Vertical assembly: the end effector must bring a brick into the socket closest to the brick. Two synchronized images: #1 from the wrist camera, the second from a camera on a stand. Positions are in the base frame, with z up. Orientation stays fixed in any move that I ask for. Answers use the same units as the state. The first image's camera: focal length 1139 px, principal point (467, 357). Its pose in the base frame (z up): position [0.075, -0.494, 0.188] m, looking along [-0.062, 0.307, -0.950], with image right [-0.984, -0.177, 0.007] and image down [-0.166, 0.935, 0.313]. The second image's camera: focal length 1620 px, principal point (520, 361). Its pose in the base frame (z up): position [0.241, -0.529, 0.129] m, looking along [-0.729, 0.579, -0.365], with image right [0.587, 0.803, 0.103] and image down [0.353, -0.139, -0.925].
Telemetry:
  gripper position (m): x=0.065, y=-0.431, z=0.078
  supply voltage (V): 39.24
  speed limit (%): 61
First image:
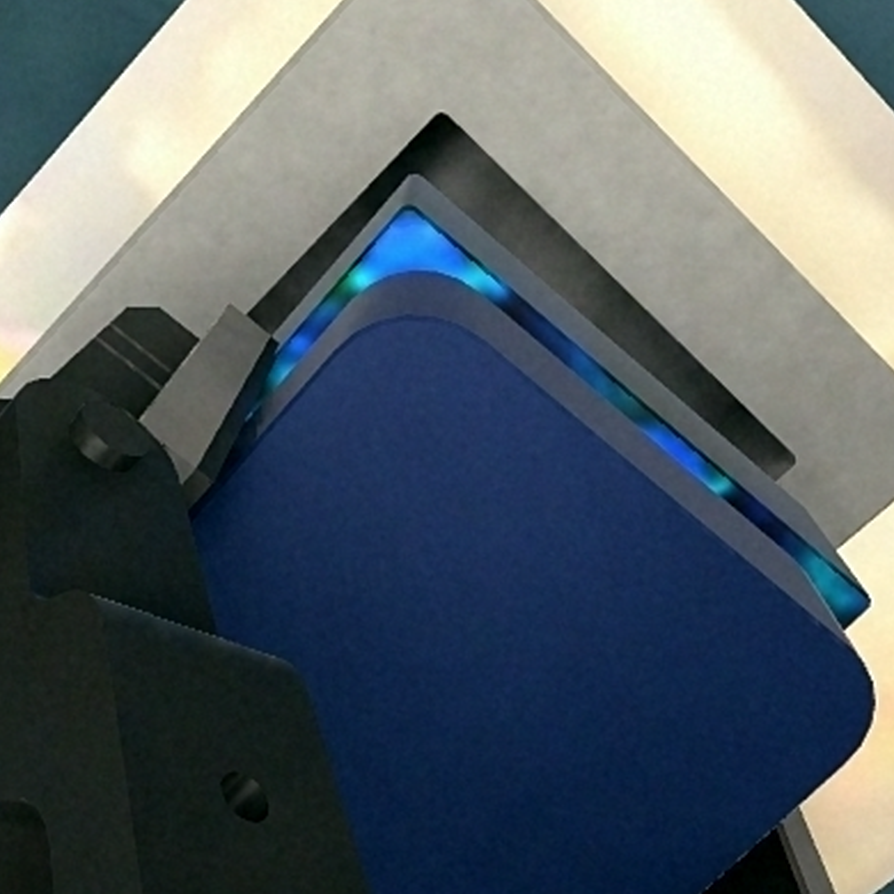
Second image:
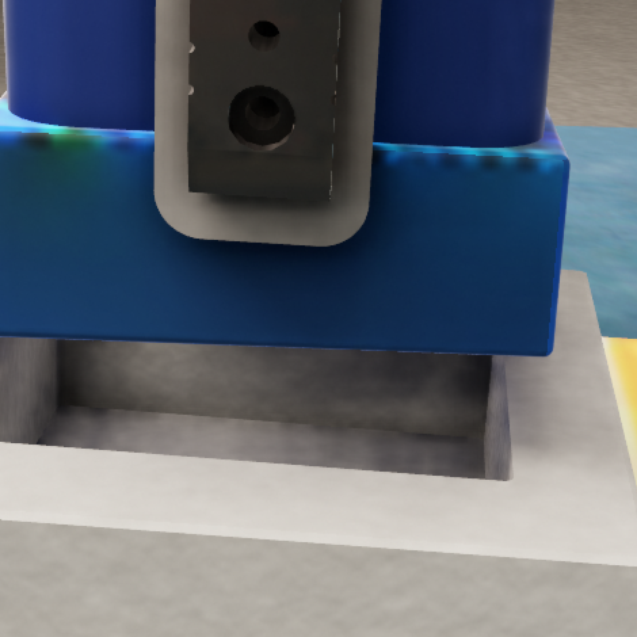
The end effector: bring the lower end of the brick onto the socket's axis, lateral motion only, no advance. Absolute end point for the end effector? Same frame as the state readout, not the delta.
x=0.065, y=-0.435, z=0.078
